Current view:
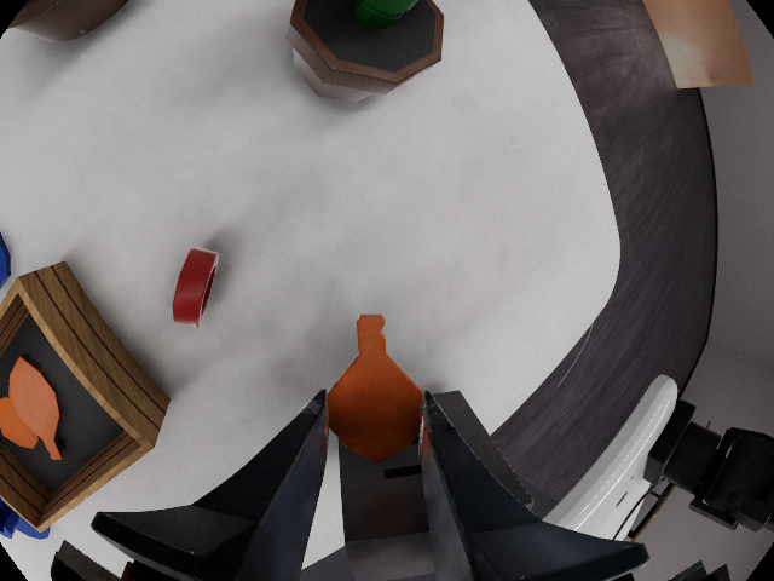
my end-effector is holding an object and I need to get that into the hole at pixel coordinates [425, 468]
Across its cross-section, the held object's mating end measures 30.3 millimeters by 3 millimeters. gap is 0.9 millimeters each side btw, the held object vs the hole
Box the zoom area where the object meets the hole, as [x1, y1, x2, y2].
[170, 260, 470, 560]
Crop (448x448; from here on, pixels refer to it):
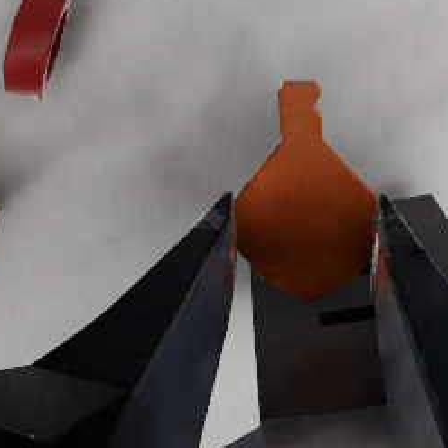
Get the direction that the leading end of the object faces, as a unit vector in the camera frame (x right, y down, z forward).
[0.03, 0.96, 0.27]
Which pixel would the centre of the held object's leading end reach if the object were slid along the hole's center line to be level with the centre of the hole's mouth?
(311, 317)
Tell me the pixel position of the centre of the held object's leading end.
(310, 300)
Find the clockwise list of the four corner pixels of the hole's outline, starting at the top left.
(317, 313), (436, 292), (442, 304), (320, 326)
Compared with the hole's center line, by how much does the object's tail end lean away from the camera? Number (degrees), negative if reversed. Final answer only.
-0.6
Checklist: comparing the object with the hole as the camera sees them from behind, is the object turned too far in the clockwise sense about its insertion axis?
Yes
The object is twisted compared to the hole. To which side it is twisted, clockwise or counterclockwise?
Clockwise
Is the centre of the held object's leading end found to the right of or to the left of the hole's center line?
left
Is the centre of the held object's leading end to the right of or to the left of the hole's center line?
left
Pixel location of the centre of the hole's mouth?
(380, 310)
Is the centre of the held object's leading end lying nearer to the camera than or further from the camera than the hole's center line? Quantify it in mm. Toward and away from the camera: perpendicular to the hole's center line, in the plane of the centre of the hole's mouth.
nearer, 2.3 mm
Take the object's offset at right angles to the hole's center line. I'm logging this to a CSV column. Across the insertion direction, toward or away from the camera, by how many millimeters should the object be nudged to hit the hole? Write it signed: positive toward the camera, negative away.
-2.3
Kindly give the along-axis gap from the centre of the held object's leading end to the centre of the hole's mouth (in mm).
6.6 mm
